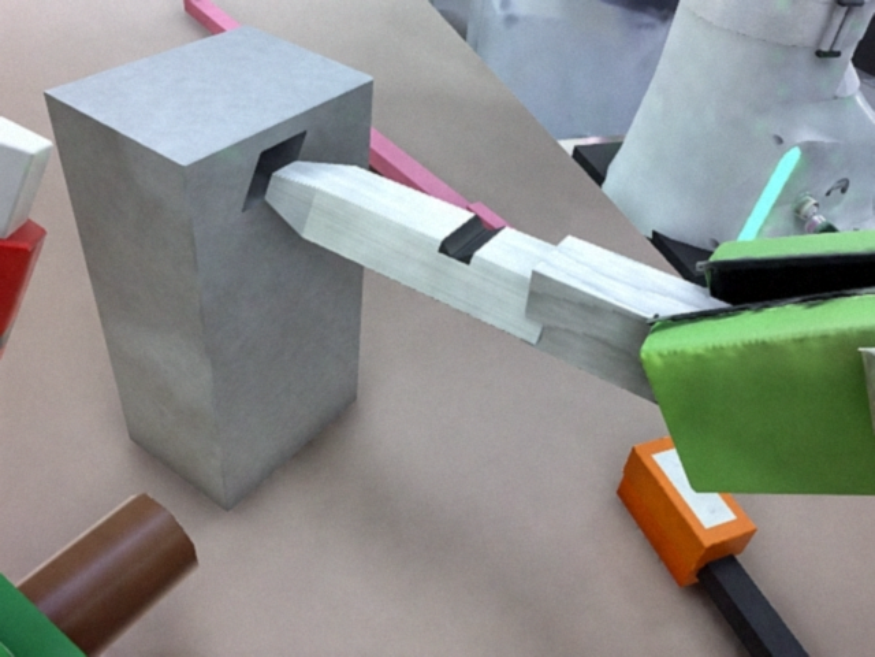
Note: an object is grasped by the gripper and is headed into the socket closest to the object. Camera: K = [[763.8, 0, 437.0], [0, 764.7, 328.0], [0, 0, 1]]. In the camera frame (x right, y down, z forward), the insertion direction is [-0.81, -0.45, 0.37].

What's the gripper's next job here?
Swing the object's back end 3° toward the bottom of the picture, pivoting on its leading end. Shift the object 1.0 mm toward the top of the picture and 1.1 mm nearer to the camera. Then push it straight in.
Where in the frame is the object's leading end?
(279, 179)
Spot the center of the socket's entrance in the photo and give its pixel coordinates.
(274, 170)
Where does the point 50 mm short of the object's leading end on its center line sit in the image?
(512, 280)
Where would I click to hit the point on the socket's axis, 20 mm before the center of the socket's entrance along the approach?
(358, 213)
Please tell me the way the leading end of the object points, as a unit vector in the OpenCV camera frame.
[-0.83, -0.40, 0.40]
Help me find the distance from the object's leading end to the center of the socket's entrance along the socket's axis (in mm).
0.9 mm
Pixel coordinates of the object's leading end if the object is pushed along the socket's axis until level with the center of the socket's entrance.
(275, 177)
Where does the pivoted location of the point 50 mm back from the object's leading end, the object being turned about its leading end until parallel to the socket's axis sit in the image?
(508, 295)
